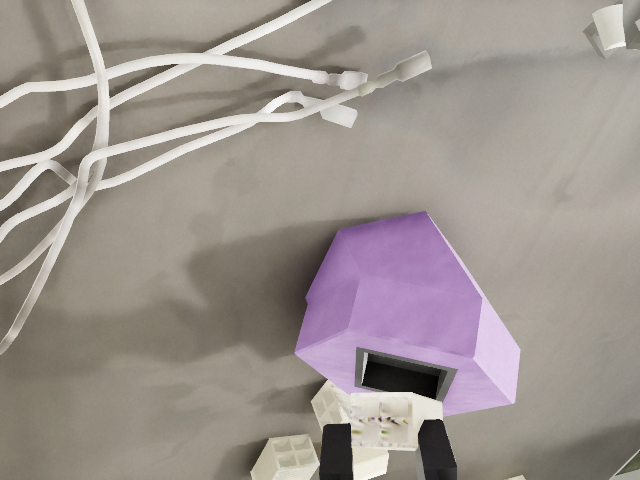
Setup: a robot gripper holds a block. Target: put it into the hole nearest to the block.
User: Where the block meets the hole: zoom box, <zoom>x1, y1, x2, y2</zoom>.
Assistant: <zoom>300, 300, 480, 480</zoom>
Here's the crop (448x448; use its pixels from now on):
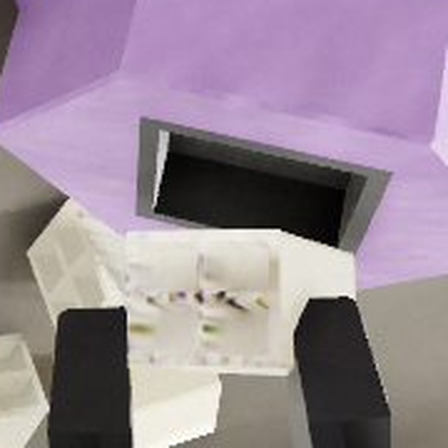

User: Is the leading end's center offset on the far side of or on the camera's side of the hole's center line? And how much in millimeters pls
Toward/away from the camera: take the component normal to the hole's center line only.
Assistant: Camera's side, 1 mm

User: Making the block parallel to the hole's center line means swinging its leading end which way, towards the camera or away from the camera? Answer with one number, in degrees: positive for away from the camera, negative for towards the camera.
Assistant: 11

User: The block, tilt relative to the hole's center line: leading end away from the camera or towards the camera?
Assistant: Towards

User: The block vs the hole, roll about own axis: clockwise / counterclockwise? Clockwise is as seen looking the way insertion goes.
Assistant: Counterclockwise

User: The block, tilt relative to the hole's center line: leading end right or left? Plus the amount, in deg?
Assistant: Left, 11°

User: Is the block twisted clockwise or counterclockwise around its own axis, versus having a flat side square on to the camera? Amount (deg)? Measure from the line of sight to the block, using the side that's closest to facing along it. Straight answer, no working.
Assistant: Counterclockwise, 22°

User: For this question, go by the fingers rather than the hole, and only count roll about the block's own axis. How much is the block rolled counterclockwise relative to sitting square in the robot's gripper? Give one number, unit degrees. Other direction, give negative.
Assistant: 26
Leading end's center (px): [244, 242]
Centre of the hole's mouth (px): [252, 196]
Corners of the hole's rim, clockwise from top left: [159, 130], [368, 176], [335, 254], [153, 212]
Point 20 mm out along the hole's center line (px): [219, 372]
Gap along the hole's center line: 6 mm
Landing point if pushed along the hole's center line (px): [253, 194]
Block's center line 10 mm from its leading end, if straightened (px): [227, 331]
